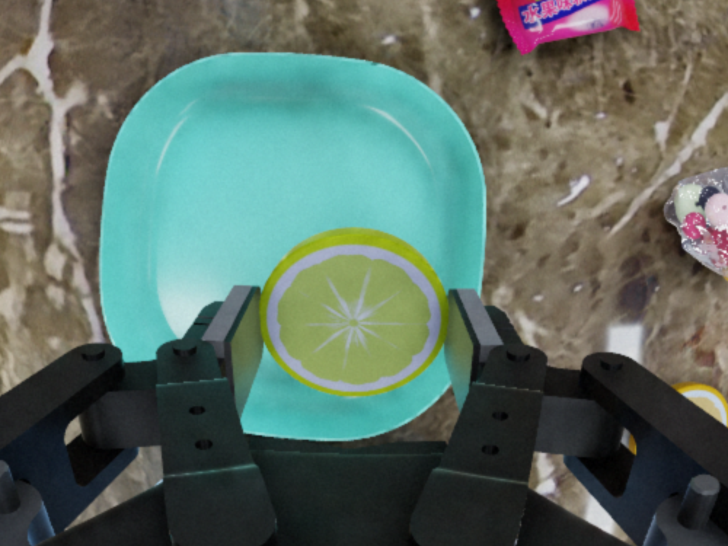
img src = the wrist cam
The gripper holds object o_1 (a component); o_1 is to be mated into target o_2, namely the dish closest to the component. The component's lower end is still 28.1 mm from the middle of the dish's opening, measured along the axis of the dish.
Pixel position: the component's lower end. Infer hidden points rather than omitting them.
[354, 308]
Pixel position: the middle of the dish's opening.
[283, 252]
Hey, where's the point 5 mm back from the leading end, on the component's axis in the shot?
[353, 317]
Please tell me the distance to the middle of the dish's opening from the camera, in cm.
19.0 cm
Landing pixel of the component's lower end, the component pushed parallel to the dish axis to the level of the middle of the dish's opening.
[354, 291]
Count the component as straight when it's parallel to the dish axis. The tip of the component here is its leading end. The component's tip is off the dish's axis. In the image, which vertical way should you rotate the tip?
Down
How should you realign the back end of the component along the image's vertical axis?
Tilt it up
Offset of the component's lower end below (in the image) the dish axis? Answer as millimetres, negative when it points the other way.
+13.1
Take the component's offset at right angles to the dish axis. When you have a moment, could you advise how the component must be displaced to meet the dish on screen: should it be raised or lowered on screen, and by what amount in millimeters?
Raised, 13.1 mm
